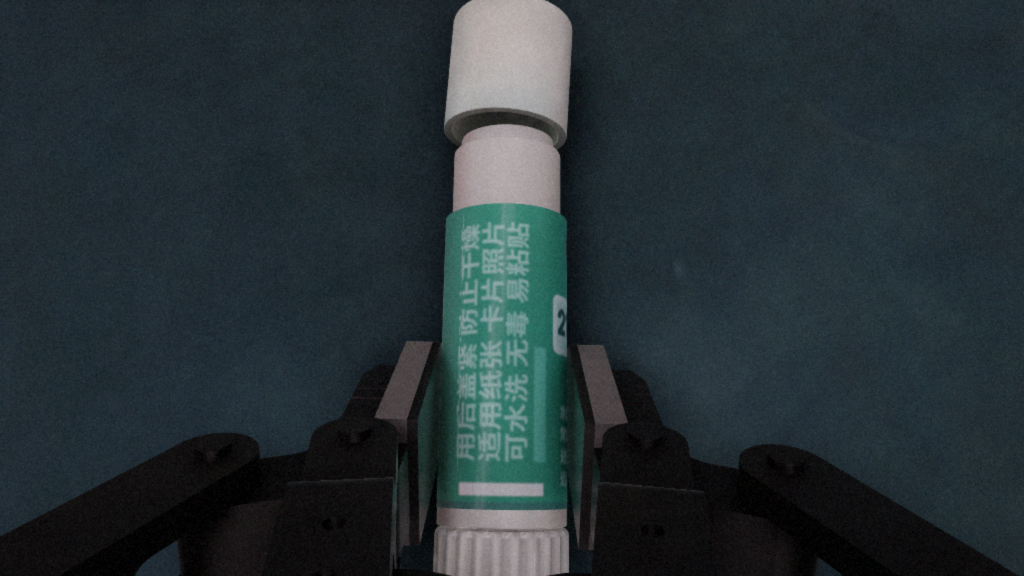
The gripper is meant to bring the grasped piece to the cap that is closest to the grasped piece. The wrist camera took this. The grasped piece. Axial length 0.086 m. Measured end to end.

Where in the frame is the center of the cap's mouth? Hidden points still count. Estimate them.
[505, 135]
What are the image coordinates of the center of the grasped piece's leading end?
[507, 142]
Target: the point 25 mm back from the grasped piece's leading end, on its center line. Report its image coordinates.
[505, 261]
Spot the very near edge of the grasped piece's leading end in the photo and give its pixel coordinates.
[509, 123]
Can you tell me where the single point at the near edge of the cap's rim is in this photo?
[506, 111]
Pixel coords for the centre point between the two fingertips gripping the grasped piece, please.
[503, 403]
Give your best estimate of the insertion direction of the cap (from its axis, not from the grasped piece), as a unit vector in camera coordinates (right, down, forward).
[0.07, -0.97, 0.23]
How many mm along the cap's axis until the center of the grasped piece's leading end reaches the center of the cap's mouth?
1.6 mm
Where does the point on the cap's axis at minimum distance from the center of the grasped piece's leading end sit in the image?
[504, 142]
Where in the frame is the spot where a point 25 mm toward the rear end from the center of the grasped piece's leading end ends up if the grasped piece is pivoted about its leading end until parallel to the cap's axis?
[499, 261]
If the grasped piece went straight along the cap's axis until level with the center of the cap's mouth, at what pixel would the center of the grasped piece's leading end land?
[508, 135]
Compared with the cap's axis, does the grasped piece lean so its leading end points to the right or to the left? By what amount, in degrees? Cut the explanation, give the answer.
3° left
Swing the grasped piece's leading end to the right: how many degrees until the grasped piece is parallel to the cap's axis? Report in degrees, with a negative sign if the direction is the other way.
3
